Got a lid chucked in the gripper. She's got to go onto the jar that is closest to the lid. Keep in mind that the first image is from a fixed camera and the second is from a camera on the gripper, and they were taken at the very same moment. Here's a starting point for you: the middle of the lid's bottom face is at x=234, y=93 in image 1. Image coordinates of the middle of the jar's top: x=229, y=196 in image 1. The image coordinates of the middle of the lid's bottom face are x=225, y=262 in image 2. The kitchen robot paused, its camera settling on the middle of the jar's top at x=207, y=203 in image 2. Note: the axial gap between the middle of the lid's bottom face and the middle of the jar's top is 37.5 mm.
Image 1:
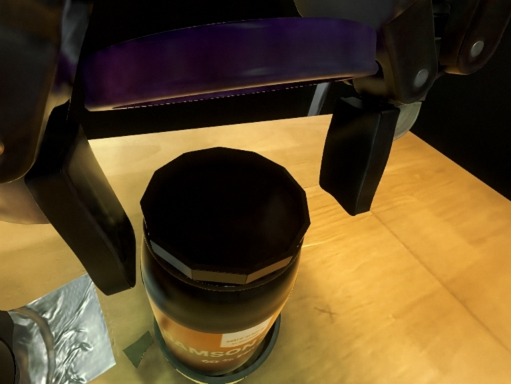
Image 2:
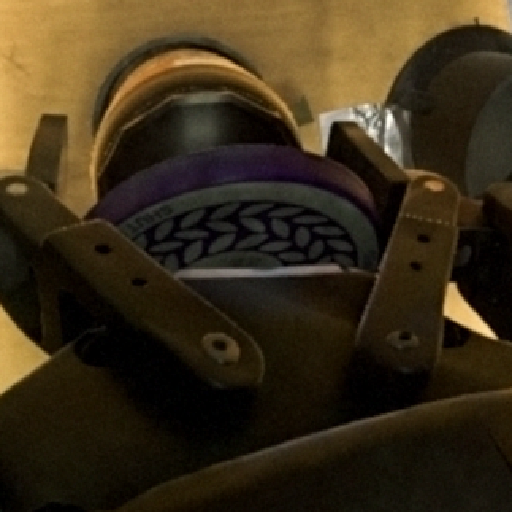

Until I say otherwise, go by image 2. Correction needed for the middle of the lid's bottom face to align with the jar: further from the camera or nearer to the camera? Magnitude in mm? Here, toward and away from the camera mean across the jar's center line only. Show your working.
Image 2: leading end at x=225, y=262, jar at x=207, y=203
Image 1: leading end at x=234, y=93, jar at x=229, y=196
Let g be the gap along the axis, d the offset away from image 2's camera, and s the offset to the right in image 2
s ≈ 0.5 mm
In image 2 it looks 13.5 mm out along the axis: 0.3 g + 0.95 d = 13.5
In image 1 it looks 26.8 mm out along the axis: 0.68 g + 0.54 d - 0.49 s = 26.8
Solving: g = 38.0 mm, d = 2.2 mm
Answer: 2.2 mm nearer

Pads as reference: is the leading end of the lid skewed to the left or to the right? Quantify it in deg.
Can't tell exactly from this view: probably between 12° left and 34° right. I'd look again from closer, or from another side.

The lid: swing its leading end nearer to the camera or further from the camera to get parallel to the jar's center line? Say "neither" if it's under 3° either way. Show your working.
If it were straight, the lid would be seen about 23° from end-on
It's seen about 52° from end-on
Its tail end leans 52 - 23 = 29° further from the camera, so its leading end points nearer to the camera
Answer: Further
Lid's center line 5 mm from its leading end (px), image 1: x=232, y=72
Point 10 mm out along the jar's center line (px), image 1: x=232, y=176
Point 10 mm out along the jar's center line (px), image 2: x=210, y=214
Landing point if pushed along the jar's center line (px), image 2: x=211, y=210
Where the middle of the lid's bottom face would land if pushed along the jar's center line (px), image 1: x=224, y=192

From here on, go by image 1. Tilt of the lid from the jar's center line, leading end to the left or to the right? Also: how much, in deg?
15° right

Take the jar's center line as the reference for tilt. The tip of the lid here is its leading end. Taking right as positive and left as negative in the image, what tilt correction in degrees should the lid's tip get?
-15°
